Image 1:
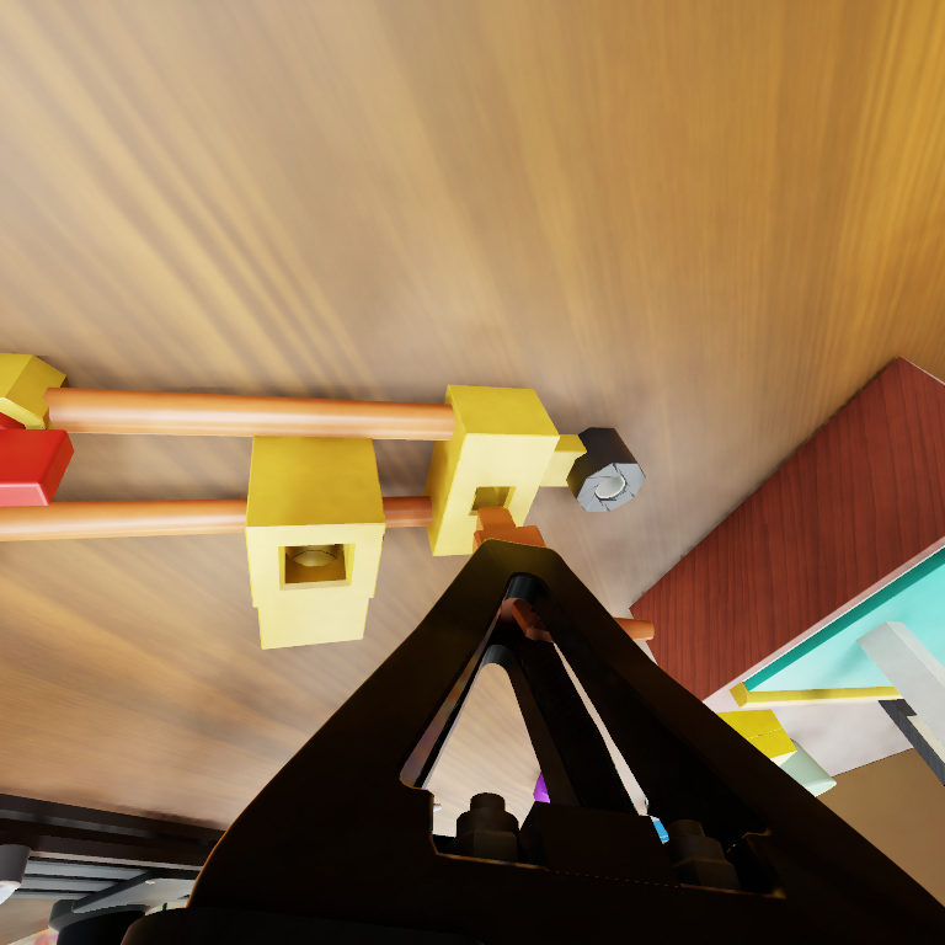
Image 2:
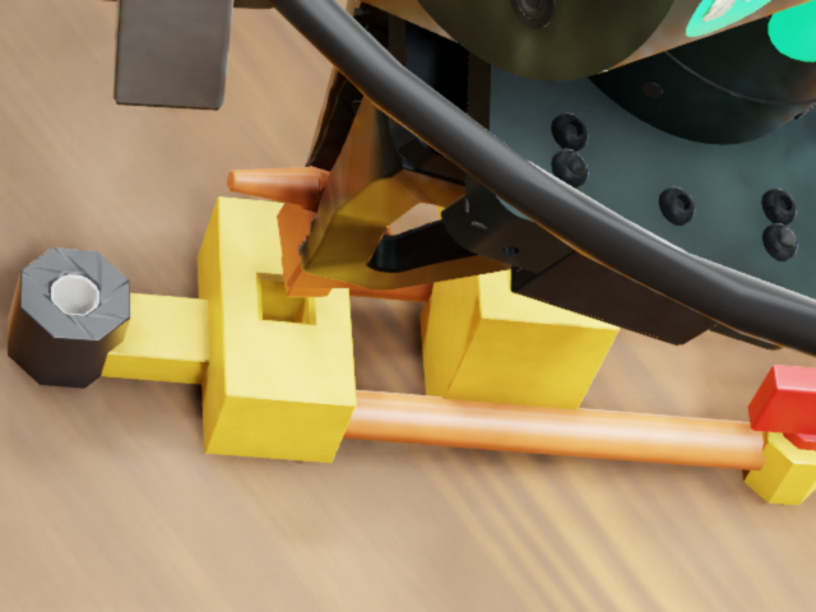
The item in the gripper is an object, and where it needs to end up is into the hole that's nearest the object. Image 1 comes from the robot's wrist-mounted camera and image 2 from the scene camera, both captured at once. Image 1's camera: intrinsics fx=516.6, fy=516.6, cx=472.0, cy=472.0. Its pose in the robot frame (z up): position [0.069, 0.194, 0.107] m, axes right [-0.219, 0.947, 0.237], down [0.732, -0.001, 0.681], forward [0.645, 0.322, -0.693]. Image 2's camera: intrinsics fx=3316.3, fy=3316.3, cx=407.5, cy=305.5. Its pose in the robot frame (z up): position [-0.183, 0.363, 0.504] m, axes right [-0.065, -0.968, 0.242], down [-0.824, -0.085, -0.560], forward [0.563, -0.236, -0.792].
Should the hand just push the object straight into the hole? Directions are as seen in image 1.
Not yet. Swing the object's rear end 9° away from the camera, pivoting on its leading end. Twist it 7° clockwise, as seen from its rear end. Move the object 1.9 mm right. Then push it straight in.
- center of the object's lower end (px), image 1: (489, 515)
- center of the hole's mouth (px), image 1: (491, 501)
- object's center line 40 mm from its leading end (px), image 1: (538, 646)
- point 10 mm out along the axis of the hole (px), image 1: (502, 530)
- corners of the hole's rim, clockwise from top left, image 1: (478, 488), (513, 487), (504, 513), (470, 514)
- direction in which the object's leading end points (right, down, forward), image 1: [-0.21, -0.56, 0.80]
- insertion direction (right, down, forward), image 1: [-0.24, -0.68, 0.69]
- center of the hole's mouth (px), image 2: (286, 298)
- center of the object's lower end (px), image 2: (300, 283)
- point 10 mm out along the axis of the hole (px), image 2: (298, 267)
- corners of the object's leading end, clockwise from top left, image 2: (279, 266), (315, 266), (320, 300), (284, 300)
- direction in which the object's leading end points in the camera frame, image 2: [-0.31, 0.43, 0.85]
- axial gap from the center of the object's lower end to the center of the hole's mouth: 4.1 mm
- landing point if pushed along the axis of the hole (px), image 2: (295, 296)
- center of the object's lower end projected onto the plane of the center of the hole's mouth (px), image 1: (485, 503)
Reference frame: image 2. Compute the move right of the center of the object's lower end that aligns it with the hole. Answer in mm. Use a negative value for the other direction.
-1.3
